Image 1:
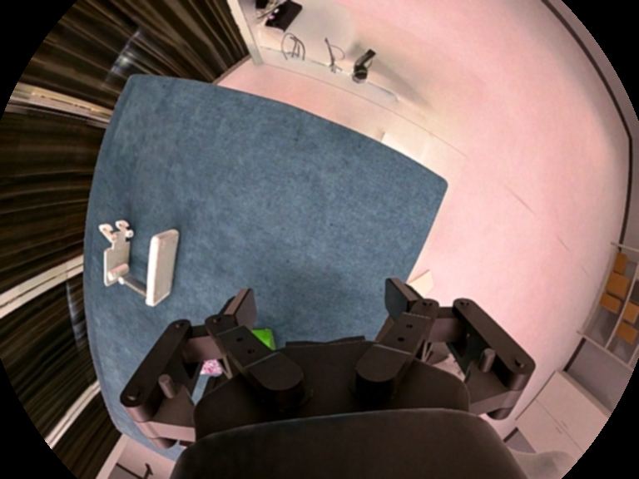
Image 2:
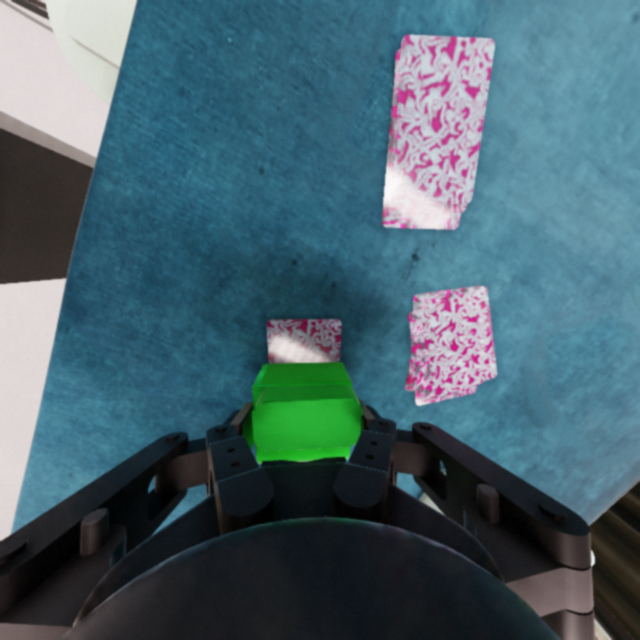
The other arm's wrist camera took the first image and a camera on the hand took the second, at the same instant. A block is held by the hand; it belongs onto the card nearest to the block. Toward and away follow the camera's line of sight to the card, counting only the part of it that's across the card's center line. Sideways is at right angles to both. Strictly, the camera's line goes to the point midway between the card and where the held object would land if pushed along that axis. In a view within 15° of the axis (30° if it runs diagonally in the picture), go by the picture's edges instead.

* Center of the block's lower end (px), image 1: (256, 344)
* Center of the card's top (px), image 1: (259, 350)
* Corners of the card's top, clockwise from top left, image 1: (237, 329), (271, 329), (279, 368), (248, 368)
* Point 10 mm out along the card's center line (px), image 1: (258, 353)
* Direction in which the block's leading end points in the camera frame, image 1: [-0.07, -0.31, 0.95]
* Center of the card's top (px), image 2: (304, 370)
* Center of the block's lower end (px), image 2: (303, 400)
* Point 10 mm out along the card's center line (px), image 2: (304, 377)
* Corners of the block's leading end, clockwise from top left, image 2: (263, 363), (342, 361), (341, 433), (266, 437)
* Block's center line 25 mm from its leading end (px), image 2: (303, 419)
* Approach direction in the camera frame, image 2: [-0.08, -0.28, 0.96]
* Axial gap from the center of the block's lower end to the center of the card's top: 1.00 cm
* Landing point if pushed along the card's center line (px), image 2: (303, 392)
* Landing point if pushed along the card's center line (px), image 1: (257, 340)
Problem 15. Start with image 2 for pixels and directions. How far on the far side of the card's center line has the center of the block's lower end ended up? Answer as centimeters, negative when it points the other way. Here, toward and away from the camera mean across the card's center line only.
2.04
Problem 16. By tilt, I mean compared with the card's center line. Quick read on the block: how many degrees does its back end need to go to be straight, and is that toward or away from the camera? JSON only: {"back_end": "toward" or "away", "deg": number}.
{"back_end": "away", "deg": 6}
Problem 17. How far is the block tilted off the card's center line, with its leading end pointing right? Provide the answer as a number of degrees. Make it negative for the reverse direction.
1
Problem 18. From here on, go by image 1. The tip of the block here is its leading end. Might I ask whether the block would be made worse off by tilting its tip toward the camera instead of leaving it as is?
Yes
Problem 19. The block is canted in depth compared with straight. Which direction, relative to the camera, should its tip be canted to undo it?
Away from the camera
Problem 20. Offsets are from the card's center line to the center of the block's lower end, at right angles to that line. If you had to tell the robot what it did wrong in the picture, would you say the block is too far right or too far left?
I'd say it's too far left.
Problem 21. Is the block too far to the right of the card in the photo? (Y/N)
N
